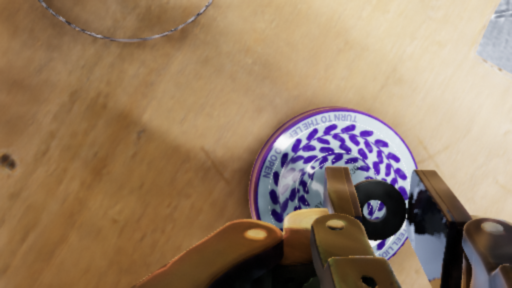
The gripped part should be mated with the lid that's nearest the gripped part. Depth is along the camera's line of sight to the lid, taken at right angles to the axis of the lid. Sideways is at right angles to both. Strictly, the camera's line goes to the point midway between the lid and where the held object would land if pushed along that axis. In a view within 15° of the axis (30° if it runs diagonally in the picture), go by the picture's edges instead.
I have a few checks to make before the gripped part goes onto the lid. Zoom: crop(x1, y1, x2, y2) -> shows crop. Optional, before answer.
crop(240, 40, 460, 260)
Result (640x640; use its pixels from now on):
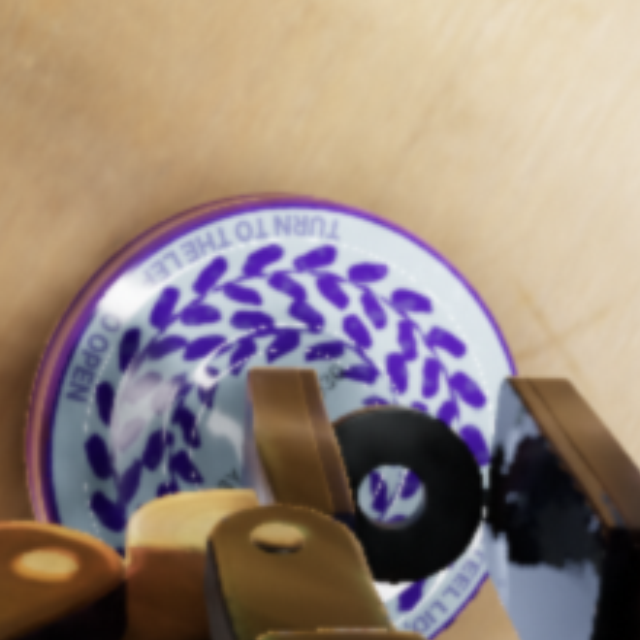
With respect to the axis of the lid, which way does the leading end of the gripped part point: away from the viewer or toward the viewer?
Away
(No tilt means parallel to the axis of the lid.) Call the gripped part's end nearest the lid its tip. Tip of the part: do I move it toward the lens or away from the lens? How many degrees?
Toward the lens, 7.1°
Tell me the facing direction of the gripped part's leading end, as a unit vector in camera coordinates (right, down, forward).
[0.05, -0.17, 0.98]
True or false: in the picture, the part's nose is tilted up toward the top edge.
True
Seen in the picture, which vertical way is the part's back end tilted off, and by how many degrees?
Down, 10.9°
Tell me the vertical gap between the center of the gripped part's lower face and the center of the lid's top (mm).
34.5 mm
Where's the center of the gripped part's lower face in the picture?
(388, 491)
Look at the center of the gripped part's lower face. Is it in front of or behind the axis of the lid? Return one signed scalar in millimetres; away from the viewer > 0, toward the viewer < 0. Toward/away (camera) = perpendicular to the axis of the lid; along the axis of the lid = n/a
0.6
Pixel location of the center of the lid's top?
(286, 448)
